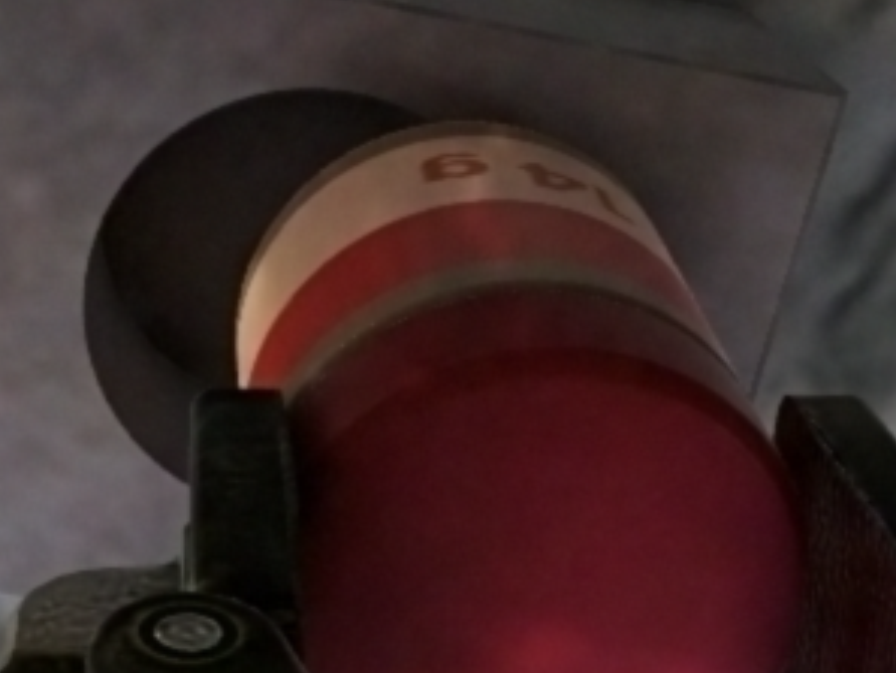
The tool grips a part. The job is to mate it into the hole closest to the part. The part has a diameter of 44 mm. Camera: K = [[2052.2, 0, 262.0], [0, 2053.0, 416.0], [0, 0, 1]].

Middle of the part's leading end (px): (452, 320)
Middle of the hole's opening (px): (307, 311)
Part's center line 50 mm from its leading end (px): (529, 586)
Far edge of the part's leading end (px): (488, 499)
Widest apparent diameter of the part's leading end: 427 px
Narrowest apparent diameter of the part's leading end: 382 px
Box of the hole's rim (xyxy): [84, 89, 531, 514]
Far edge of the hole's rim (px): (354, 511)
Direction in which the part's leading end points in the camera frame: [-0.04, -0.46, 0.89]
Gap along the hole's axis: 2.9 mm
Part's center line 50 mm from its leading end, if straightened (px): (519, 531)
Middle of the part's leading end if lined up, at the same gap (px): (309, 320)
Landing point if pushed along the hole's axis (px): (449, 310)
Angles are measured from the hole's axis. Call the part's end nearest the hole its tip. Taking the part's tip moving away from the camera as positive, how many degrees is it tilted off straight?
-6°
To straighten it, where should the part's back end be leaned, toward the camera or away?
It should be leaned toward the camera.
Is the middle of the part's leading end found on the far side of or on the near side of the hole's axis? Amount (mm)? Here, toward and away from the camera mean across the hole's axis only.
Far side, 3.3 mm
